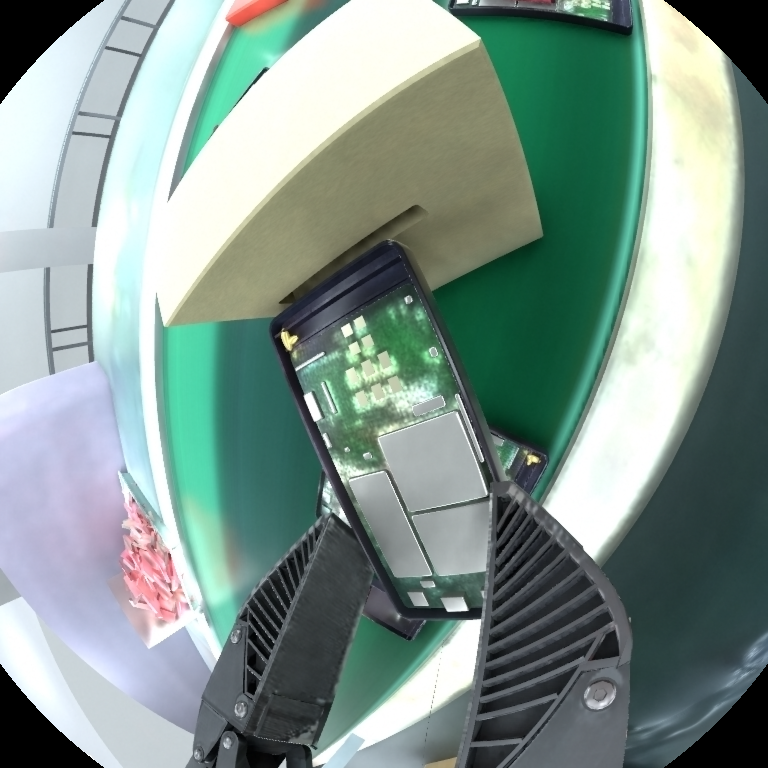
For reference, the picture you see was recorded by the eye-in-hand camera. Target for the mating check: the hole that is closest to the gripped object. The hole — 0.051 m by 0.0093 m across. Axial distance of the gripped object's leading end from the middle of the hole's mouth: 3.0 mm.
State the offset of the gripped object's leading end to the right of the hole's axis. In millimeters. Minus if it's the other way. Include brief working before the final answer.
Leading end at [328, 283], hole at [346, 260]
Gap along the axis ≈ 3.0 mm
Pushed straight in, it lands at [324, 274]
Its miss has a component of 25.5 px left
Scale that way ≈ 3.62 px/mm
Offset = 25.5 / 3.62 = 7.0 mm
So: -7.0
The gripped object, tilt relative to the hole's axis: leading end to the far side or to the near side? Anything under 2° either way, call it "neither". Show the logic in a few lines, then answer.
If it were straight, the gripped object would be seen about 70° from end-on
It's seen about 69° from end-on
Its tail end leans 70 - 69 = 1° to the near side, so its leading end points to the far side
So: neither
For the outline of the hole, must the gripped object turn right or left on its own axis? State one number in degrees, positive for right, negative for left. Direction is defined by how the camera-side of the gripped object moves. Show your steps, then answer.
Across its leading end, its midline runs from [276, 321] to [397, 238]
Matched to the hole, that would run from [278, 321] to [395, 237]
So it's rolled about 2° right
So: -2
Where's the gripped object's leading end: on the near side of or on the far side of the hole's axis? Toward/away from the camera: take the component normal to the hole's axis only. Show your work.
Leading end at [328, 283], hole at [346, 260]
Gap along the axis ≈ 3.0 mm
Pushed straight in, it lands at [324, 274]
Its miss has a component of 5.1 px to the far side
Scale that way ≈ 1.35 px/mm
Offset = 5.1 / 1.35 = 3.8 mm
So: far side
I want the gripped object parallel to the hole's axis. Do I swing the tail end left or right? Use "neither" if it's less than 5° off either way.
neither
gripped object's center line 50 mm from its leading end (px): [399, 450]
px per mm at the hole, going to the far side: 1.4
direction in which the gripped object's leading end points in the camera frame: [-0.39, -0.92, 0.01]
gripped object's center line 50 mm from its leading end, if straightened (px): [397, 450]
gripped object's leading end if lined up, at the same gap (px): [350, 269]
